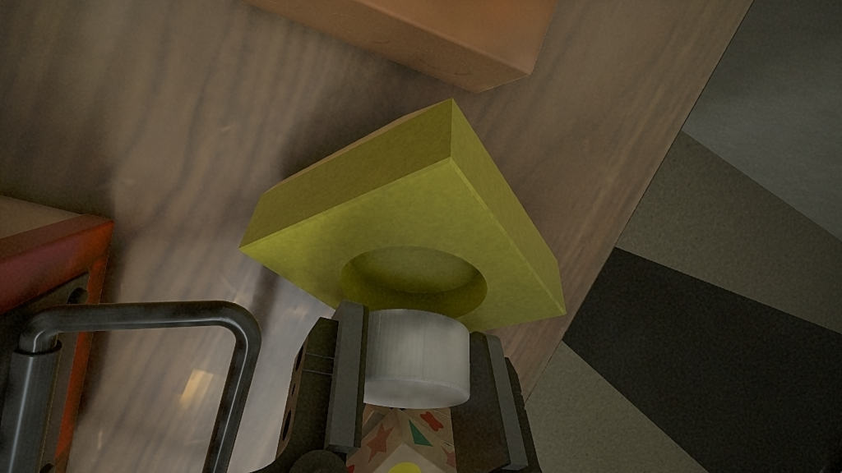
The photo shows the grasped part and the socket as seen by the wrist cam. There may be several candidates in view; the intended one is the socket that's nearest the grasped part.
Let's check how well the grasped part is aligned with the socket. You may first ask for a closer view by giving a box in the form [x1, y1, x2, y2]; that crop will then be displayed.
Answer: [300, 173, 600, 473]
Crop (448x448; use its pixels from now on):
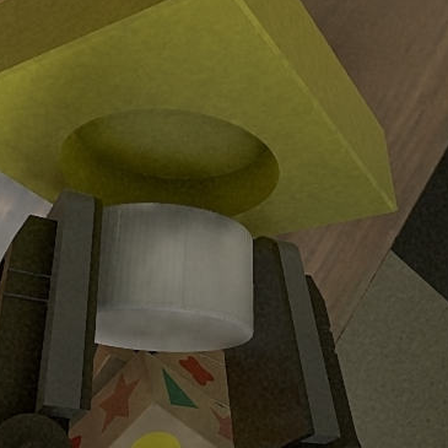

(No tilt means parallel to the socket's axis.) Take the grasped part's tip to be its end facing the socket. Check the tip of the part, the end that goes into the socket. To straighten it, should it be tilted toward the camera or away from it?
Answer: Away from it

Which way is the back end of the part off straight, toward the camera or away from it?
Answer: Away from the camera, by 4°.

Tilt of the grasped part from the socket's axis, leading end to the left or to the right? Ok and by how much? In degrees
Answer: 1° left

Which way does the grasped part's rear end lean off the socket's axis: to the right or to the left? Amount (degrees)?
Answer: 1° right

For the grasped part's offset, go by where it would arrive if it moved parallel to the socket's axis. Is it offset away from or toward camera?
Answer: Away

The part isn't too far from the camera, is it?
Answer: Yes, it is.

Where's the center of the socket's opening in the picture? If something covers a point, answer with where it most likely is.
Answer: (168, 173)

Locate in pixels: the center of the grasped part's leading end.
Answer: (162, 238)

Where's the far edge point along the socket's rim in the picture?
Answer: (164, 222)

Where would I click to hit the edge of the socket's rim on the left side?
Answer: (59, 164)

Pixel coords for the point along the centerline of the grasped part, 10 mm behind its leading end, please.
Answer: (158, 287)

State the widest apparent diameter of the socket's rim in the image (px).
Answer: 222

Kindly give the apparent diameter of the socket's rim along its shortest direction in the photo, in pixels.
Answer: 112

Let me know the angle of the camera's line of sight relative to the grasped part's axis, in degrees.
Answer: 70

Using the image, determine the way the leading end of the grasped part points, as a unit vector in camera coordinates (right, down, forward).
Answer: [0.05, -0.84, 0.55]

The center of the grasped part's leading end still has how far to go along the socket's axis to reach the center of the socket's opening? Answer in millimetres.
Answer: 7.5 mm

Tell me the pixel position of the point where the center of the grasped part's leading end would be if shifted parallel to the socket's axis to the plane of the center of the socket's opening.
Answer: (165, 204)
